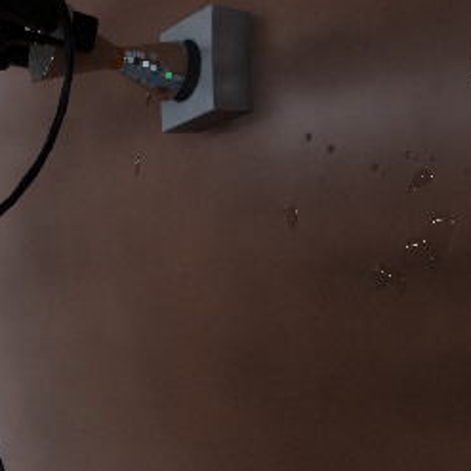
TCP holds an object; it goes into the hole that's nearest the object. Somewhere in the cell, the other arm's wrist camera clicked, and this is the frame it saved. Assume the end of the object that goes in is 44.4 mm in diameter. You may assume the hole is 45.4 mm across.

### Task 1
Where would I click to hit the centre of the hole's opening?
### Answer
(183, 70)
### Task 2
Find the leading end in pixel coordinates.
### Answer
(170, 70)
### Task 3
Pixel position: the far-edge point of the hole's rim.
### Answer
(167, 69)
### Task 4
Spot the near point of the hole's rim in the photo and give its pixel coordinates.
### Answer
(200, 72)
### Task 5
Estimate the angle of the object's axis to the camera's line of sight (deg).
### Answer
54.9°
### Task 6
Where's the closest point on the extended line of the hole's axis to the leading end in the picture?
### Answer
(173, 69)
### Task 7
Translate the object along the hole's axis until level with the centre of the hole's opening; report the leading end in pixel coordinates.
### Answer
(180, 71)
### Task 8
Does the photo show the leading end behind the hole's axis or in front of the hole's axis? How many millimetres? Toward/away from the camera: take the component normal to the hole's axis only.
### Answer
Can't tell exactly from this view: somewhere between 1 mm behind and 12 mm behind. I'd look again from closer, or from another side.
